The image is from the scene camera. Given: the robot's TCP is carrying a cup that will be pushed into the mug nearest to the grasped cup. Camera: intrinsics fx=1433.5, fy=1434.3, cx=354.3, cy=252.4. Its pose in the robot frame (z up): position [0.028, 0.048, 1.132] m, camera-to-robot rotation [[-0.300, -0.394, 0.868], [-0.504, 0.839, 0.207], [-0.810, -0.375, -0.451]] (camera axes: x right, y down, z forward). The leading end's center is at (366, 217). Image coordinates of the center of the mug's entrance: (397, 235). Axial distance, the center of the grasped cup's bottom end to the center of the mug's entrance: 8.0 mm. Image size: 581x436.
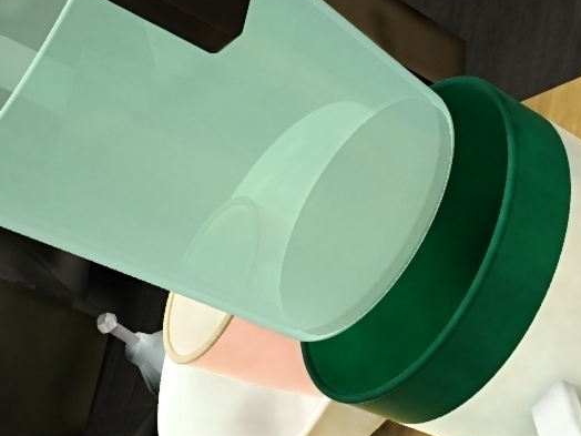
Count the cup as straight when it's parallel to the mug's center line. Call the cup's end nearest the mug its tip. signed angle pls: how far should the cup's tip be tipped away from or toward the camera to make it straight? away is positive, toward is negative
+2°

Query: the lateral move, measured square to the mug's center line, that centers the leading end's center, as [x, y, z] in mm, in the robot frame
[-1.0, 0.5, 0.0]

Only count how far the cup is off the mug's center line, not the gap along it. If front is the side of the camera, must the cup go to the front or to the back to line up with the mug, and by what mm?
To the front, 1 mm.

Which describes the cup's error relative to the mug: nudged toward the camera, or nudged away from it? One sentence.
It's nudged away from the camera.

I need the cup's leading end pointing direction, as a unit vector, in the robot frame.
[-0.04, 0.06, -1.00]

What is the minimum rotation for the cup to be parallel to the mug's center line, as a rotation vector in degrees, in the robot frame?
[-4, -2, 0]

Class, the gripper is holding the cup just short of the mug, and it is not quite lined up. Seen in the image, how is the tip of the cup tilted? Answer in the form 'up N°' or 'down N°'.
down 4°

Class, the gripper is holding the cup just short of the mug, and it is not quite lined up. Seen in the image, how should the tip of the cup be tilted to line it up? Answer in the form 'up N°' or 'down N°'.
up 4°

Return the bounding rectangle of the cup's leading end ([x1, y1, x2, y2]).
[284, 94, 457, 343]

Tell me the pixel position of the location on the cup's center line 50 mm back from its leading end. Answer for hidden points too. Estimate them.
(164, 100)

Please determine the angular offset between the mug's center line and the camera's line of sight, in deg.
62 degrees

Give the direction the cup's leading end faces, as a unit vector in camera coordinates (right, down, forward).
[0.79, 0.44, 0.43]

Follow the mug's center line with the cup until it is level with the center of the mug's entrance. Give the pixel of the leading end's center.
(396, 231)

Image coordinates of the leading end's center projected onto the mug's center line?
(366, 220)
